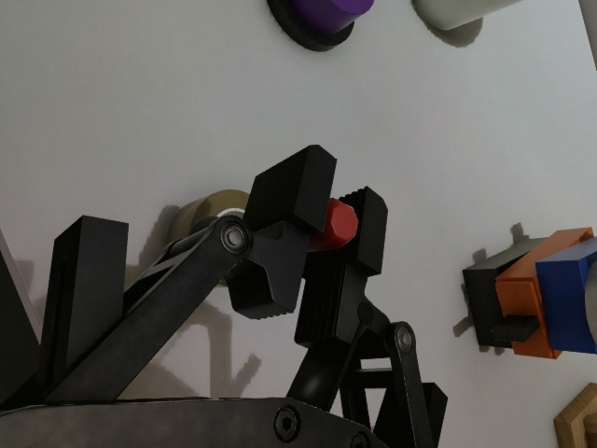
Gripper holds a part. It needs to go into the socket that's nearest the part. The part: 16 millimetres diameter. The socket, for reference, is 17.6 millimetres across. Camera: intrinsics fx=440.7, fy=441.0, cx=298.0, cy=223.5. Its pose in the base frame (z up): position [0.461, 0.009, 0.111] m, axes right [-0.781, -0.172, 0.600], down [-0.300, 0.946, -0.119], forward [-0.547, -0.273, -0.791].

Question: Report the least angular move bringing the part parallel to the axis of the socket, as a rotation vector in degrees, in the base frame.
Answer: [1, 0, 0]
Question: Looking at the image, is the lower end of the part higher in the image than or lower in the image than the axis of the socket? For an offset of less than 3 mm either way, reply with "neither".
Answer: neither
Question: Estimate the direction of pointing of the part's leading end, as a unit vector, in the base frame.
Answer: [0.01, -0.01, -1.00]
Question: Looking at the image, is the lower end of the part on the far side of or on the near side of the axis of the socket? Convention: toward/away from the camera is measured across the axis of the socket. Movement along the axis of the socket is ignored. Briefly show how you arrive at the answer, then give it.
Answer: Leading end at (211, 243), socket at (236, 237)
Gap along the axis ≈ 1.6 mm
Pushed straight in, it lands at (208, 243)
Its miss has a component of 28.7 px to the near side
Scale that way ≈ 2.83 px/mm
Offset = 28.7 / 2.83 = 10.1 mm
Answer: Near side
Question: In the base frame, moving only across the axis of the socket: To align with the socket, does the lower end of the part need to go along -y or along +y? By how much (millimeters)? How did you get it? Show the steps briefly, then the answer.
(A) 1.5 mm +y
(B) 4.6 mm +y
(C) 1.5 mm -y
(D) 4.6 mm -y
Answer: Move toward the bottom of the picture ≈ -0.2 mm, along [-0.44, 0.90, 0.00]
Move to the far side ≈ 10.1 mm, along [-0.90, -0.44, 0.00]
y: -0.2 × 0.9 + 10.1 × -0.44 = -4.6 mm
Answer: D
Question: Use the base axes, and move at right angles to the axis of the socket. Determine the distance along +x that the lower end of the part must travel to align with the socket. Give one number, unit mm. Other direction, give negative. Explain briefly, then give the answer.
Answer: Move toward the bottom of the picture ≈ -0.2 mm, along [-0.44, 0.90, 0.00]
Move to the far side ≈ 10.1 mm, along [-0.90, -0.44, 0.00]
x: -0.2 × -0.44 + 10.1 × -0.9 = -9.0 mm
Answer: -9.0
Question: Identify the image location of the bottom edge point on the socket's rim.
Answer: (242, 264)
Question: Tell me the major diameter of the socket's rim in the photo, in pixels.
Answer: 54 px
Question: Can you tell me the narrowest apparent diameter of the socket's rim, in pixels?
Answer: 48 px
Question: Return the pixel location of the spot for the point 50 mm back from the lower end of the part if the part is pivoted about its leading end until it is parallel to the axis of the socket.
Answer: (312, 223)
